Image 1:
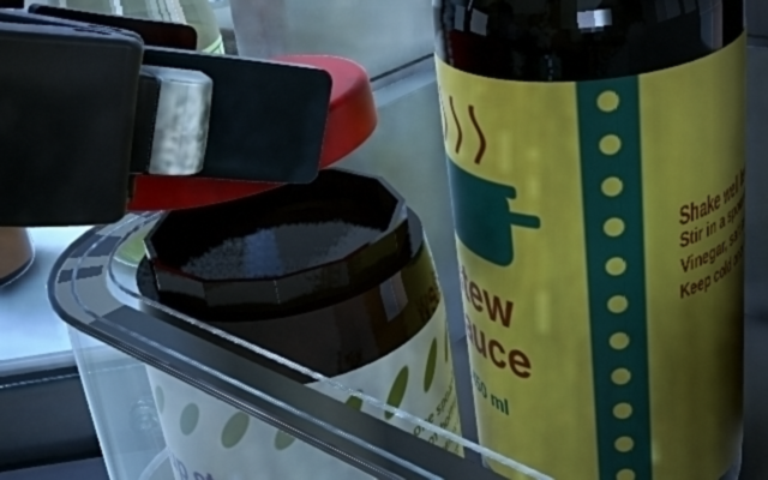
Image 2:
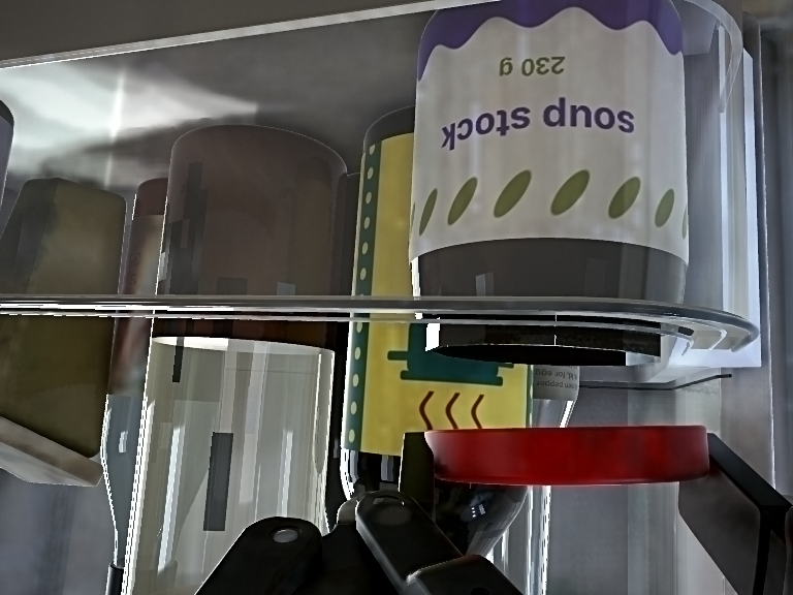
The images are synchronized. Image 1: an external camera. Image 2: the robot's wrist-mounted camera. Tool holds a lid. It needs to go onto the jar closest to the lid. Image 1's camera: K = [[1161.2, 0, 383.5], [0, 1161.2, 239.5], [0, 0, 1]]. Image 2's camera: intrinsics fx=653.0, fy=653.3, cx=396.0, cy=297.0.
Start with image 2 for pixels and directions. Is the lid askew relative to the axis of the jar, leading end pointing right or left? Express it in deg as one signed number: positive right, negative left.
-5
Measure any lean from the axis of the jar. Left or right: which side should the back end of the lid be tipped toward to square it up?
Left
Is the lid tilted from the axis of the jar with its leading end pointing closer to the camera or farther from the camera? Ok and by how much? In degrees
1 degree farther
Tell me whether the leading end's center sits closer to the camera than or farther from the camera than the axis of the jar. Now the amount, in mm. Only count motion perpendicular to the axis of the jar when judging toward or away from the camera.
4.6 mm closer
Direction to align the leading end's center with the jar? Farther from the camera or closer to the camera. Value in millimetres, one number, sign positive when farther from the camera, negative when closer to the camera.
4.6
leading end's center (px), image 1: [230, 149]
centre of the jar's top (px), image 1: [274, 218]
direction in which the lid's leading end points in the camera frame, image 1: [0.20, 0.90, 0.39]
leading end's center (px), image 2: [558, 427]
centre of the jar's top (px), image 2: [540, 357]
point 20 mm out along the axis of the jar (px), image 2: [538, 439]
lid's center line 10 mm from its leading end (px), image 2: [561, 471]
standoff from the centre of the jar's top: 16.8 mm
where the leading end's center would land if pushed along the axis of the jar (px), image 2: [560, 357]
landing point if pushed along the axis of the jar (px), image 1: [244, 220]
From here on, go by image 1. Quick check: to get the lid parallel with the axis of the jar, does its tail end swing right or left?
right
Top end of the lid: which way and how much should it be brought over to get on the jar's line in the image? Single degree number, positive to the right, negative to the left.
4°
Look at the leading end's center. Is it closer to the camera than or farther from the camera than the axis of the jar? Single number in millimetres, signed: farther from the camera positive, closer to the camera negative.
1.6
